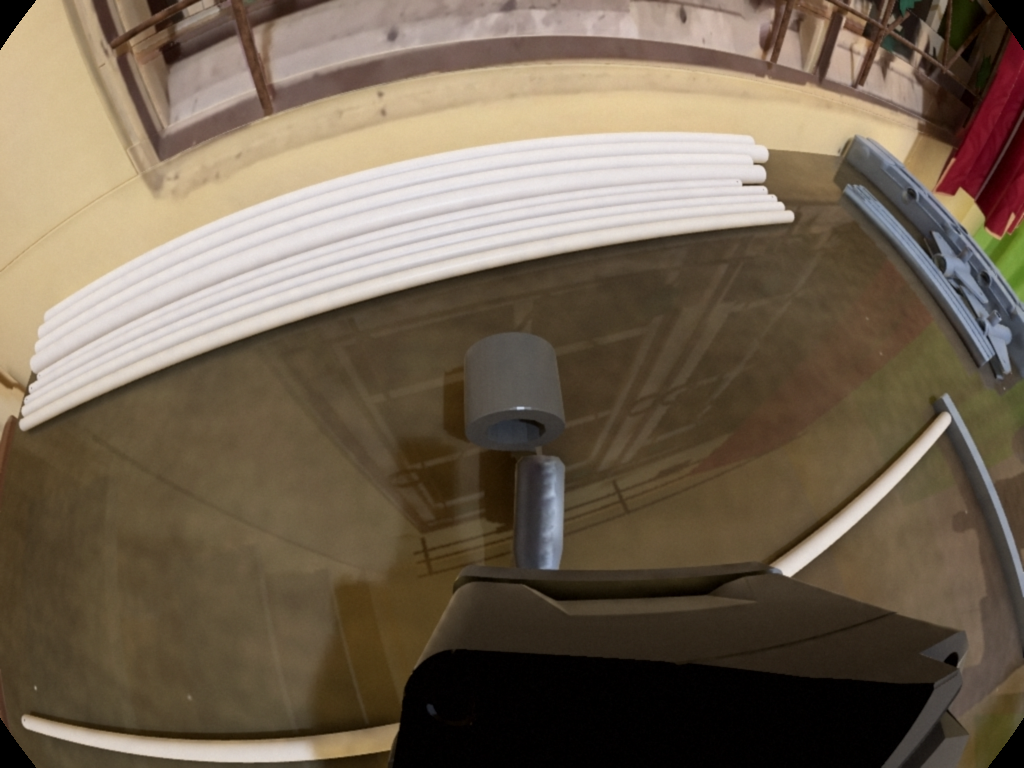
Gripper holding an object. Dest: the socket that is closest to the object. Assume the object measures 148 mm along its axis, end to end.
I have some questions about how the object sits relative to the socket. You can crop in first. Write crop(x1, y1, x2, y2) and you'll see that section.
crop(440, 400, 680, 640)
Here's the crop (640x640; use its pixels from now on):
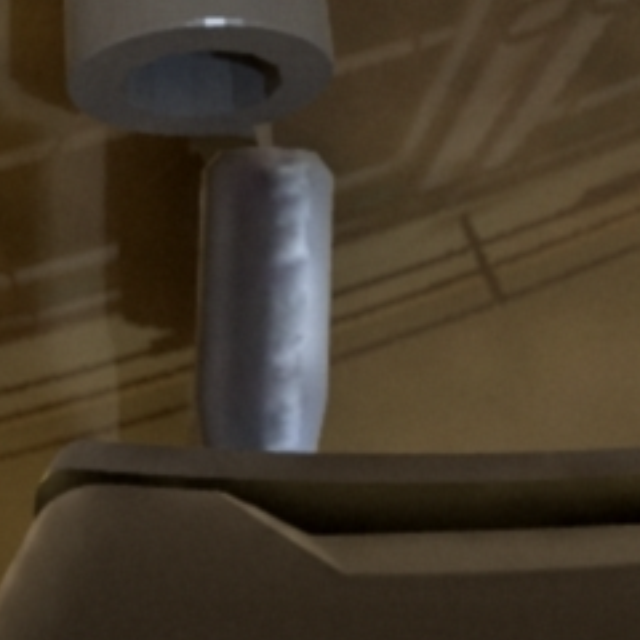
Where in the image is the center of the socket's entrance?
(201, 85)
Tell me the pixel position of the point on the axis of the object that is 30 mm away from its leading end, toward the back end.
(262, 385)
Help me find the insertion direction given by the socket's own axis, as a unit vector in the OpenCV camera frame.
[-0.07, -0.86, 0.51]
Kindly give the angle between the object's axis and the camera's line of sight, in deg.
83°
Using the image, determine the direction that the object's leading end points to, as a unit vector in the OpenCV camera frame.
[0.03, -0.95, 0.30]
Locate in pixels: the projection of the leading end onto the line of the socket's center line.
(206, 148)
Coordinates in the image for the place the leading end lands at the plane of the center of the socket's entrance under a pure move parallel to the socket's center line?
(261, 92)
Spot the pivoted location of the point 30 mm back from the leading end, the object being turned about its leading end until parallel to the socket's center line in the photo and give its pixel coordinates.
(289, 382)
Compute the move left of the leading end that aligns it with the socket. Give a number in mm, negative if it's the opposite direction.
8
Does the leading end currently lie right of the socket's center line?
yes
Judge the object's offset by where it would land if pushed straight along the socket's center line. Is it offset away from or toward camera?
Away
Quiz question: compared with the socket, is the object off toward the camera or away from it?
Away from it
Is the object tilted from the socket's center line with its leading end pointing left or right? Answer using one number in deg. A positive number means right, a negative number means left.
6
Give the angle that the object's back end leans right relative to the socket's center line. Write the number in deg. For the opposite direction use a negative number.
-6
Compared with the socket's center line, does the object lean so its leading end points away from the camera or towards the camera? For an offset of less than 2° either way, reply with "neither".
towards
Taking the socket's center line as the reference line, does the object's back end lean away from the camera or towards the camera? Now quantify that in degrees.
away, 13°
